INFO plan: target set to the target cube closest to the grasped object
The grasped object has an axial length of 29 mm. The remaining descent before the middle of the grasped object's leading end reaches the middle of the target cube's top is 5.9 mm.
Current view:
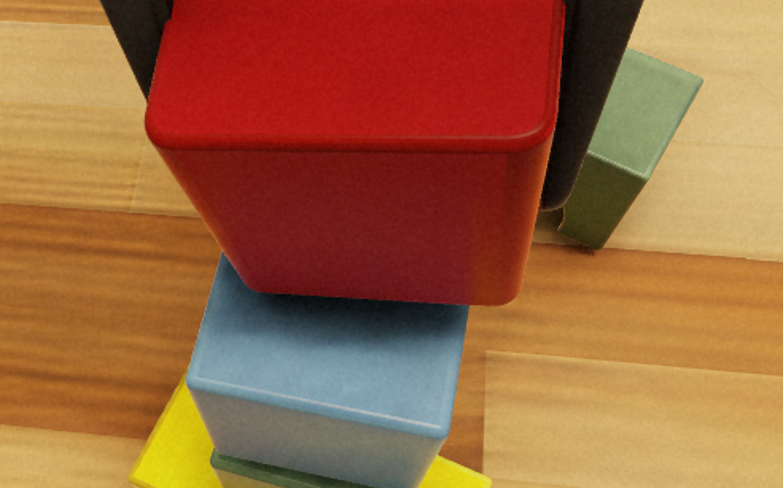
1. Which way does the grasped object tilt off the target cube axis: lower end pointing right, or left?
Right
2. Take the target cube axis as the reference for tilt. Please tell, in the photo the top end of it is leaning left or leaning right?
left
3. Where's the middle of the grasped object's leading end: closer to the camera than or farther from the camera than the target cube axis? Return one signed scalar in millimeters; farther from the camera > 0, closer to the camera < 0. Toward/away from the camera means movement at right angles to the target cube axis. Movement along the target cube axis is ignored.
11
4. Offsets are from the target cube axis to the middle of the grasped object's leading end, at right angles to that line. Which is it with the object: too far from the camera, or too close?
Too far from the camera, 11 mm.
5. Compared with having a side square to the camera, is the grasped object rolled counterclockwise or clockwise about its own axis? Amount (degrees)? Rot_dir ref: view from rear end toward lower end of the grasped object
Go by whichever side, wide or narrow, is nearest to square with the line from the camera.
Clockwise, 15°
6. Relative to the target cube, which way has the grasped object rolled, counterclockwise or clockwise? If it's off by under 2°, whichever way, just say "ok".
Counterclockwise
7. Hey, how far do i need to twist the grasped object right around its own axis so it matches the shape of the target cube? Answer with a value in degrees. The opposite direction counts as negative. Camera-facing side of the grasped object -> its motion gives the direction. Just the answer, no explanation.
-3
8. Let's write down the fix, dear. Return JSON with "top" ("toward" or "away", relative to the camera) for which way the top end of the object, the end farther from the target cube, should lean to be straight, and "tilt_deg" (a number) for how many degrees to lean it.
{"top": "away", "tilt_deg": 6}
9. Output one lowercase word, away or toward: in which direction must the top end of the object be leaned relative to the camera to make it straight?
away
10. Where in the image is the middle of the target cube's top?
(339, 289)
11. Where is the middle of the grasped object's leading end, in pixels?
(388, 176)
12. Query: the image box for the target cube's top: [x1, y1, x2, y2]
[181, 163, 487, 438]
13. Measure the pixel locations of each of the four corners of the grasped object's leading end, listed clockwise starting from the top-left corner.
(278, 63), (541, 58), (520, 311), (238, 293)
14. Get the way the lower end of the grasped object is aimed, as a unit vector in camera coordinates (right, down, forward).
[0.24, 0.27, 0.93]
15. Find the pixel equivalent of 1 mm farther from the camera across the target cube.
8.0
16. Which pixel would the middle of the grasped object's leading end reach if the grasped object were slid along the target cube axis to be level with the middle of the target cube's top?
(384, 206)
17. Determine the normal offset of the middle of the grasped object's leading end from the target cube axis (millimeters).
12 mm
